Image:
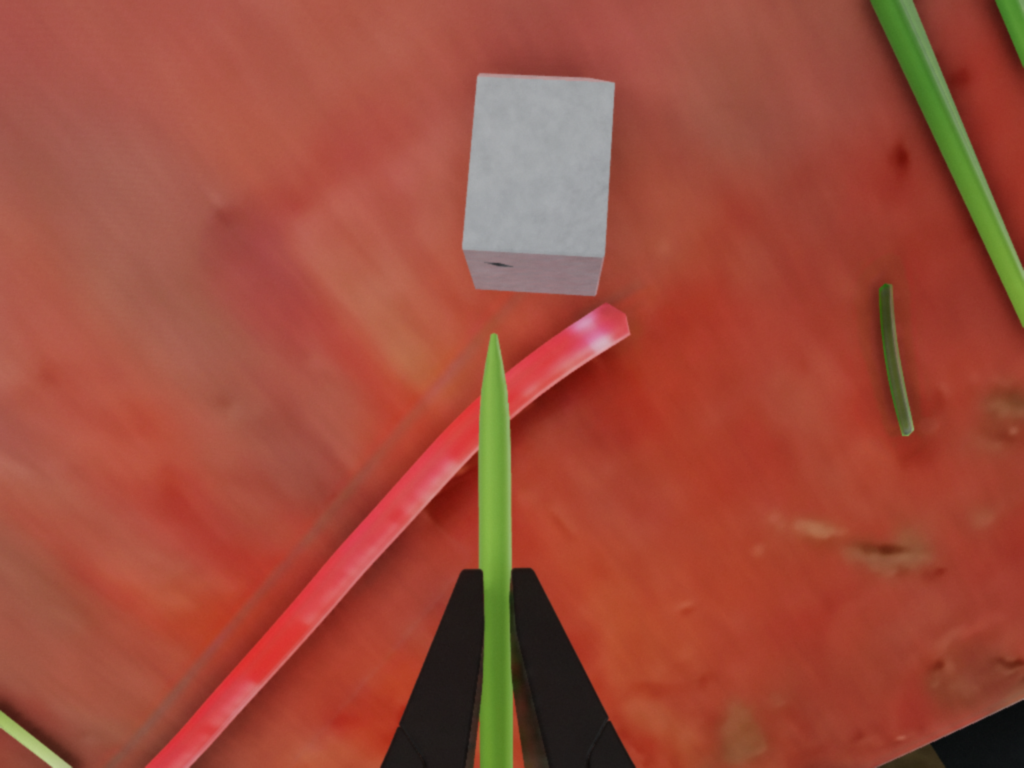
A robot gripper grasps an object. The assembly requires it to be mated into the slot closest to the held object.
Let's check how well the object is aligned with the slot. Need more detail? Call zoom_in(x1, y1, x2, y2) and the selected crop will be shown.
zoom_in(340, 190, 630, 480)
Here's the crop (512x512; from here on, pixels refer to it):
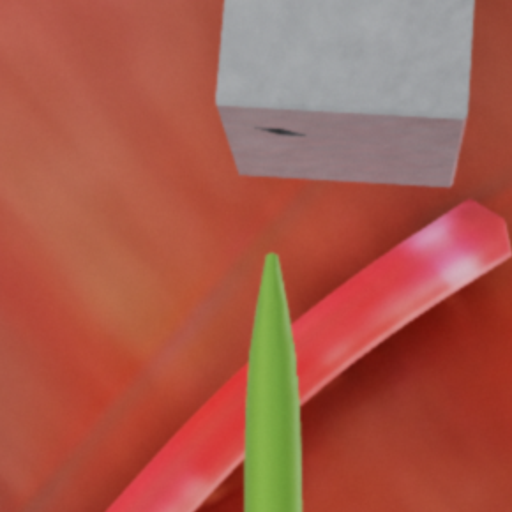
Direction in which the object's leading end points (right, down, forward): [-0.01, -0.98, 0.20]
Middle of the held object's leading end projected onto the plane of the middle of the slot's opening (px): (282, 125)
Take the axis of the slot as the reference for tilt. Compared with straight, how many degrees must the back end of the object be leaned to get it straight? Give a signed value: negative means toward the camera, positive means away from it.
+2°
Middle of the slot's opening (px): (281, 131)
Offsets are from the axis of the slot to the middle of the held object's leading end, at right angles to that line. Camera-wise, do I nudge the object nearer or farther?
farther
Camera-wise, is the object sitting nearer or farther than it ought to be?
nearer
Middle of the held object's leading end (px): (272, 252)
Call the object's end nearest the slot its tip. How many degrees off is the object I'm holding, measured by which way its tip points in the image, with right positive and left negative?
-5°
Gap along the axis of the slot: 16 mm
